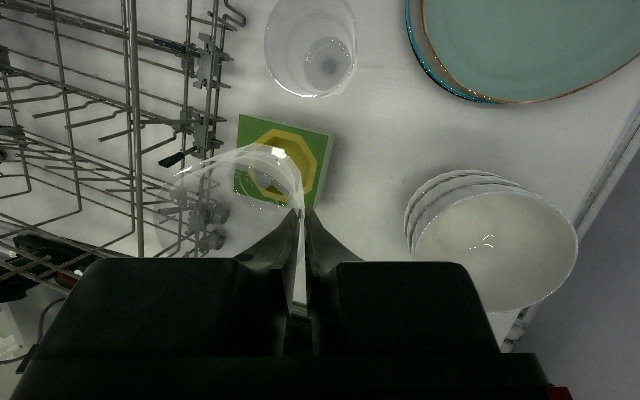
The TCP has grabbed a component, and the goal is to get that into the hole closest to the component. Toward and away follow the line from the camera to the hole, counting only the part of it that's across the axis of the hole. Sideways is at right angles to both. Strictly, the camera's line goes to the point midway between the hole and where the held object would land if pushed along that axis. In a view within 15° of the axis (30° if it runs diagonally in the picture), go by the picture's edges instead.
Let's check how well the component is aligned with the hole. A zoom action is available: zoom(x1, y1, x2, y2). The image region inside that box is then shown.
zoom(90, 60, 340, 310)
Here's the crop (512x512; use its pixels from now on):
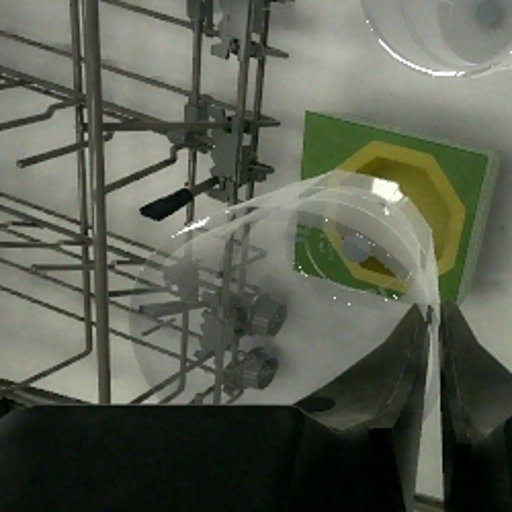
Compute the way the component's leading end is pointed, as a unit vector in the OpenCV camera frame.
[-0.01, -0.43, 0.90]
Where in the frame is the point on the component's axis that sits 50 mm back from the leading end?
(328, 293)
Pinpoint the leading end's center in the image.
(358, 243)
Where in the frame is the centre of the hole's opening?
(391, 220)
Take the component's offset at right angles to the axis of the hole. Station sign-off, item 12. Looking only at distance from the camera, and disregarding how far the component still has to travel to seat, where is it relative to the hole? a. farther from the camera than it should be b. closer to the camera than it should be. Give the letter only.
b
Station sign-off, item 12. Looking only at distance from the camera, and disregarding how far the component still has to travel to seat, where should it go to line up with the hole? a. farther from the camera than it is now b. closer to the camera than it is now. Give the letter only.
a
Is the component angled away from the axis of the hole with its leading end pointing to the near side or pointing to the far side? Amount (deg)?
far side, 9°
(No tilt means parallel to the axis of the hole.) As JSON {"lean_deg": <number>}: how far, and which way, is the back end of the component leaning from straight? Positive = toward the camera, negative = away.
{"lean_deg": 9}
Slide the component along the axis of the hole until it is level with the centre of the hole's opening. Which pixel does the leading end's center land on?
(412, 214)
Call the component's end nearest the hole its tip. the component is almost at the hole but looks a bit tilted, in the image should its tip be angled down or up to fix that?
its tip should be angled down.
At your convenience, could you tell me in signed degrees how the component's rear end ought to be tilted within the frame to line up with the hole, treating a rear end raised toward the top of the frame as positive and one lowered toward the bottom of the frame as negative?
+11°
